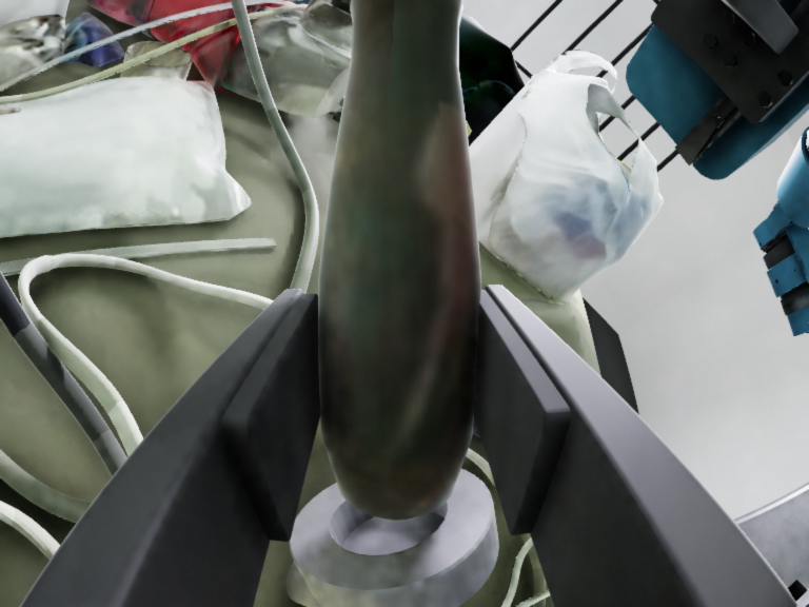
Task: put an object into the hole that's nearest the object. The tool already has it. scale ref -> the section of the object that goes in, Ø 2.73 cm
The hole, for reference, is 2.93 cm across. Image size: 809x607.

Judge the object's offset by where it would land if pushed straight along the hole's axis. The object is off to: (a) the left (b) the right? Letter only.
b
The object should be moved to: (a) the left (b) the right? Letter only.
a
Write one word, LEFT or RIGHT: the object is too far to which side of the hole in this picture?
RIGHT
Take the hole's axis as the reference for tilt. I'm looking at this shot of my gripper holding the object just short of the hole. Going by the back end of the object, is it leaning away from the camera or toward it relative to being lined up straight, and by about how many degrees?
Toward the camera, 6°
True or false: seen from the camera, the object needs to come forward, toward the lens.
False
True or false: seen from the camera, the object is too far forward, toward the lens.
True
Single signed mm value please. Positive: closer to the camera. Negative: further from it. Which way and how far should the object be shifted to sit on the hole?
-1
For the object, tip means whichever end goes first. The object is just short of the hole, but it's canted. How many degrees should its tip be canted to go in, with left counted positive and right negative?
-13°
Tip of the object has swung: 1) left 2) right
1
